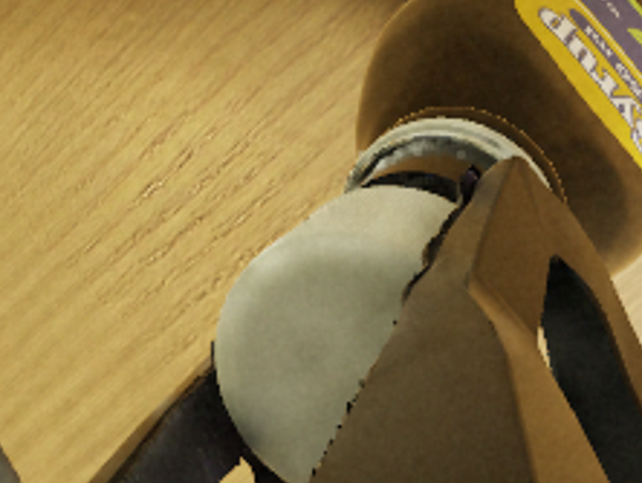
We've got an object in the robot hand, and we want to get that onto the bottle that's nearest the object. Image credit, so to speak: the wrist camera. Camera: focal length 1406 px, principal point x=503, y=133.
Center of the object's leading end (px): x=401, y=319
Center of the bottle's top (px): x=419, y=267
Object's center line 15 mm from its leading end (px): x=346, y=373
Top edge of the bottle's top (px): x=417, y=172
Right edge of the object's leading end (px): x=535, y=337
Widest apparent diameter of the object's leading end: 278 px
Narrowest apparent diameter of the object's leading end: 243 px
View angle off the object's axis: 29°
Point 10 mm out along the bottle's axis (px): x=394, y=302
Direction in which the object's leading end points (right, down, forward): [0.29, -0.23, 0.93]
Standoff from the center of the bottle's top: 19.7 mm
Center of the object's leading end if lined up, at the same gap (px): x=366, y=339
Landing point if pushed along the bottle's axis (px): x=451, y=249
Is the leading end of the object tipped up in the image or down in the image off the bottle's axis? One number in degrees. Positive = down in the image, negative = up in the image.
4
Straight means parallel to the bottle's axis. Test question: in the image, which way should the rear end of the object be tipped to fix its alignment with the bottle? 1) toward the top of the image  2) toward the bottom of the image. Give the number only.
2
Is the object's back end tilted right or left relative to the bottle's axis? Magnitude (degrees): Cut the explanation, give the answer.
Left, 3°
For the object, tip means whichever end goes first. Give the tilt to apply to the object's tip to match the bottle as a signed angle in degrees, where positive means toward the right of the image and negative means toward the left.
-3°
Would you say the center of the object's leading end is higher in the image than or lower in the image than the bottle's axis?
Higher
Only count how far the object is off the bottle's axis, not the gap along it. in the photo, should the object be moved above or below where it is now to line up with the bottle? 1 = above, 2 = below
2
